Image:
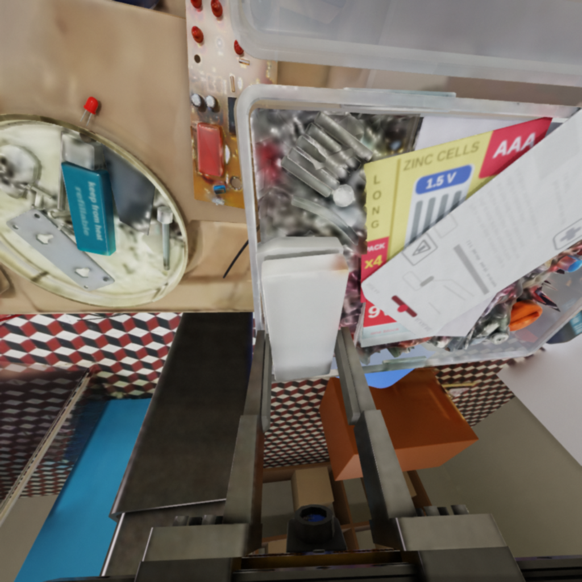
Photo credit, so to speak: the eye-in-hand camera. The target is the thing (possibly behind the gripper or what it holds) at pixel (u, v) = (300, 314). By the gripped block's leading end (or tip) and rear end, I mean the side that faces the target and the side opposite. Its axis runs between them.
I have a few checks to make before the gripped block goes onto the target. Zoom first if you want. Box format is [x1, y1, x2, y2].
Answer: [200, 130, 460, 390]
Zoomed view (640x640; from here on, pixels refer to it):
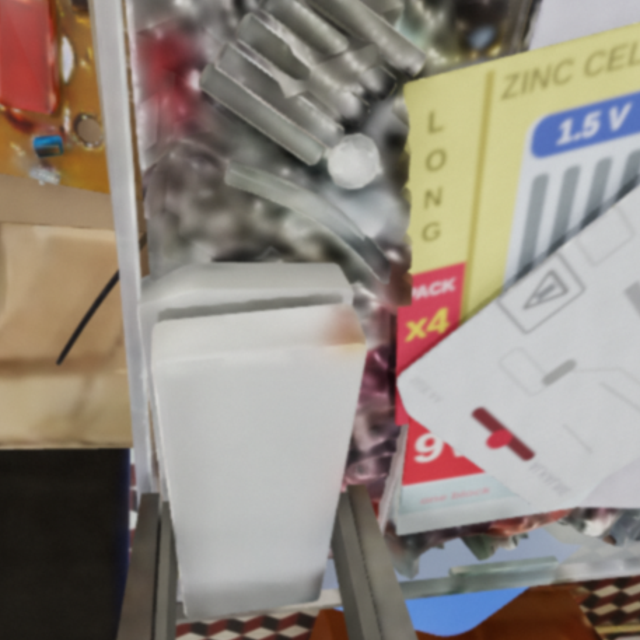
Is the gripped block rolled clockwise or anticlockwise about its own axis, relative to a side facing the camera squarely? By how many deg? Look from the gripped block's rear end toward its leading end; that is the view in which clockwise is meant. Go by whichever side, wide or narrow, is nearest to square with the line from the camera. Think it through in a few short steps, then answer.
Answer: Across its leading end, its midline runs from [170, 482] to [329, 464]
Square to the camera, that would run from [172, 489] to [330, 456]
So it's rolled about 9° clockwise
Answer: 9° clockwise
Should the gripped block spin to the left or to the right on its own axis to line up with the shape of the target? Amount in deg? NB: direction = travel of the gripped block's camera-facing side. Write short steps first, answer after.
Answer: Across its leading end, its midline runs from [170, 482] to [329, 464]
Matched to the target, that would run from [170, 481] to [329, 464]
So it's rolled about 1° to the left
Answer: 1° right
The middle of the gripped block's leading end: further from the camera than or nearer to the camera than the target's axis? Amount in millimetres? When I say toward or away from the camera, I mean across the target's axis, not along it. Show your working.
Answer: Leading end at [251, 473], target at [246, 453]
Gap along the axis ≈ 6.2 mm
Pushed straight on, it lands at [246, 453]
Its miss has a component of 0.1 px nearer to the camera
Scale that way ≈ 3.13 px/mm
Offset = 0.1 / 3.13 = 0.0 mm
Answer: 0.0 mm
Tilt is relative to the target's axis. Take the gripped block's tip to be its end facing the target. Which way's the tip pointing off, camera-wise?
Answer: Toward the camera.
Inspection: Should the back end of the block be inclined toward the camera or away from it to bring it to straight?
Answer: The back end should be inclined 4° toward the camera.
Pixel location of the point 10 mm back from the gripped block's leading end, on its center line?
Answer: [259, 509]
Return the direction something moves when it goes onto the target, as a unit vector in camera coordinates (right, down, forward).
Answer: [-0.13, -0.61, 0.79]
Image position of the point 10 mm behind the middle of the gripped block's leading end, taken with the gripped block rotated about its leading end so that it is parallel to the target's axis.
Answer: [259, 507]
